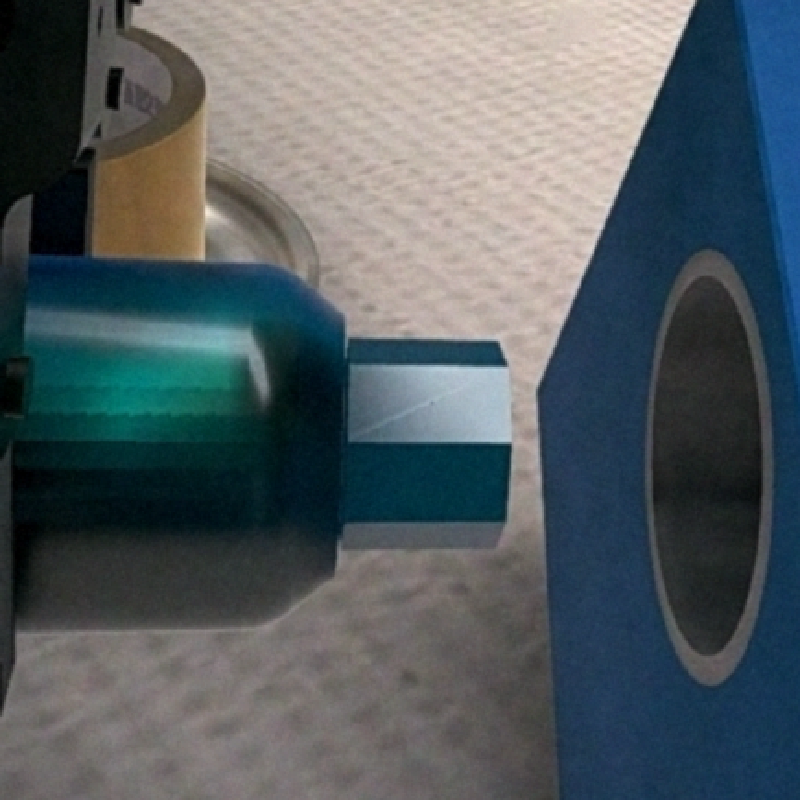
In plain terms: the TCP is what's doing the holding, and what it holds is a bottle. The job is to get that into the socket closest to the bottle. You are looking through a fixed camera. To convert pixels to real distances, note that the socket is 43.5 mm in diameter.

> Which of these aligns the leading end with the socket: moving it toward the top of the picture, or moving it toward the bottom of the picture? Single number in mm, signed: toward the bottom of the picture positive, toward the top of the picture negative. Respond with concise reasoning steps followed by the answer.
Leading end at (497, 443), socket at (699, 461)
Gap along the axis ≈ 23.7 mm
Pushed straight in, it lands at (695, 446)
Its miss has a component of 15.1 px toward the top of the picture
Scale that way ≈ 8.63 px/mm
Offset = 15.1 / 8.63 = 1.7 mm
So: 1.7
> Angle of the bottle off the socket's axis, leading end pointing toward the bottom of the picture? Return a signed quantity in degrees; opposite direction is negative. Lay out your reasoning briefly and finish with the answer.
Leading end at (497, 443)
50 mm back along its center line: (33, 440)
If it were straight, that would be at (32, 437)
The difference has a component of 3.7 px toward the bottom of the picture
At about 9.51 px/mm, that's 3.7 / 9.51 = 0.4 mm
Its rear end leans asin(0.4 / 50) = 0° that way
So: 0
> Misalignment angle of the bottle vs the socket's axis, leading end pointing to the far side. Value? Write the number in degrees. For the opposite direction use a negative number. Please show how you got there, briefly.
Leading end at (497, 443)
50 mm back along its center line: (33, 440)
If it were straight, that would be at (32, 437)
The difference has a component of 0.4 px to the far side
At about 1.69 px/mm, that's 0.4 / 1.69 = 0.2 mm
Its rear end leans asin(0.2 / 50) = 0° that way
So: 0
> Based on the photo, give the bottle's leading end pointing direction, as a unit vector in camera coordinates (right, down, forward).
[0.98, 0.04, 0.21]
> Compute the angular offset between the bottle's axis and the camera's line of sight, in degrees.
82 deg
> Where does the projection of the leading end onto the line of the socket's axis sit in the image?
(498, 459)
